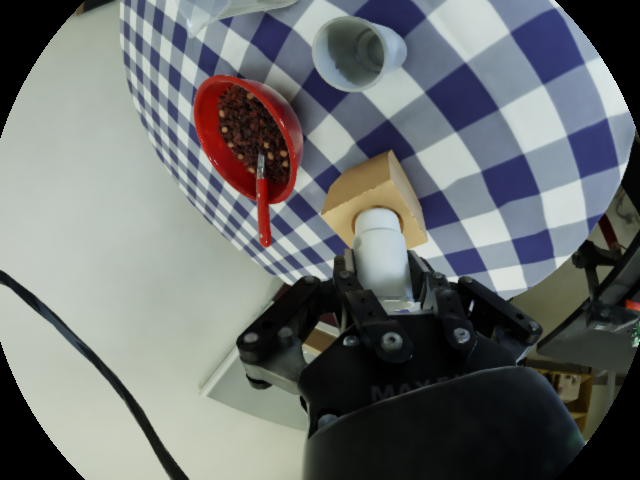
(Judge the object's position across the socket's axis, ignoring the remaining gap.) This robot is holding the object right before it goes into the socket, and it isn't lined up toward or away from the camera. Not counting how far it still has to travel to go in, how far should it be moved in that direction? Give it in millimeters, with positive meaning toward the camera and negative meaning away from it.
-15 mm
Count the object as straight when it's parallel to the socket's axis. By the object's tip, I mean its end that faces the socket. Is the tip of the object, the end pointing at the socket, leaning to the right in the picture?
No
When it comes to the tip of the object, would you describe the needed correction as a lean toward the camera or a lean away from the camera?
Away
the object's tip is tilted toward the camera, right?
yes
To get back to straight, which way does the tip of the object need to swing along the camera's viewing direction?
Away from the camera
